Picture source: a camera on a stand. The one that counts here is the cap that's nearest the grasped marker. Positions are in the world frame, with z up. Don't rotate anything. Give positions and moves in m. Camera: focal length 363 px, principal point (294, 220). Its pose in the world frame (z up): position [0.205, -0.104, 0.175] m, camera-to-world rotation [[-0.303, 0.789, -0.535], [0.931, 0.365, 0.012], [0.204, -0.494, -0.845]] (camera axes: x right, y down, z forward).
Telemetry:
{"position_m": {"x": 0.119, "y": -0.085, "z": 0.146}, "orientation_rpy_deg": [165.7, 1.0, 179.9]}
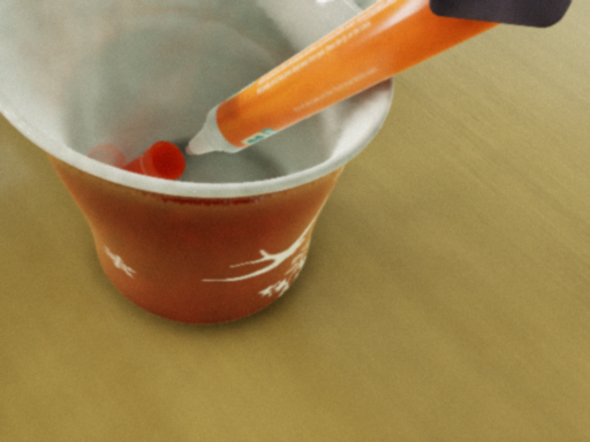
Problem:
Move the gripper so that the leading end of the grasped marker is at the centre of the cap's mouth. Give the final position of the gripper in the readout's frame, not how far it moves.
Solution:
{"x": 0.127, "y": -0.089, "z": 0.147}
